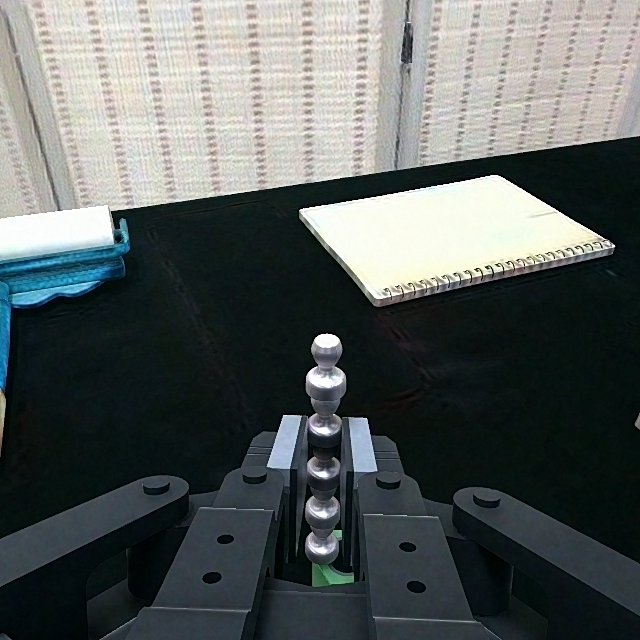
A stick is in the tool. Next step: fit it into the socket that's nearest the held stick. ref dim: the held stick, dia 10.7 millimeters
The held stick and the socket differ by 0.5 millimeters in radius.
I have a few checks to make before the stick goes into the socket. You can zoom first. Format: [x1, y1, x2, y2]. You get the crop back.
[250, 450, 410, 610]
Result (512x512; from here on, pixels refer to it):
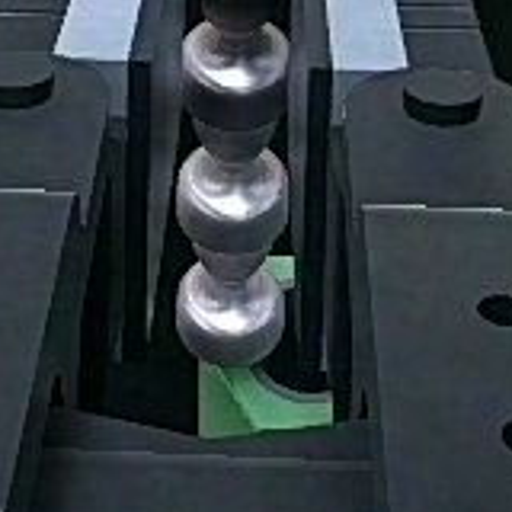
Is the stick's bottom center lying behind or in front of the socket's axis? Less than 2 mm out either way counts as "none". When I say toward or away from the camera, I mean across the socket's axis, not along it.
none
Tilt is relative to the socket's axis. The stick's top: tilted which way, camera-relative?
Away from the camera.
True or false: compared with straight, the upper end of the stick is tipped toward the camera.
False
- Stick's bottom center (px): (229, 324)
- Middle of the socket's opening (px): (309, 338)
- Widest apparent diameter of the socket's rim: 116 px
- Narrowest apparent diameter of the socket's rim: 106 px
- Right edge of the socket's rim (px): (367, 341)
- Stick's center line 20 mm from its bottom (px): (233, 180)
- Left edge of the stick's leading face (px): (176, 320)
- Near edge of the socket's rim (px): (307, 393)
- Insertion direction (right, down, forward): [-0.01, 0.81, 0.59]
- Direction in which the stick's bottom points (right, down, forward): [-0.02, 0.88, 0.48]
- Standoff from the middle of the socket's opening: 2.5 mm
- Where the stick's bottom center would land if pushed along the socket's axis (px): (229, 338)
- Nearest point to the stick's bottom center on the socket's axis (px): (309, 324)
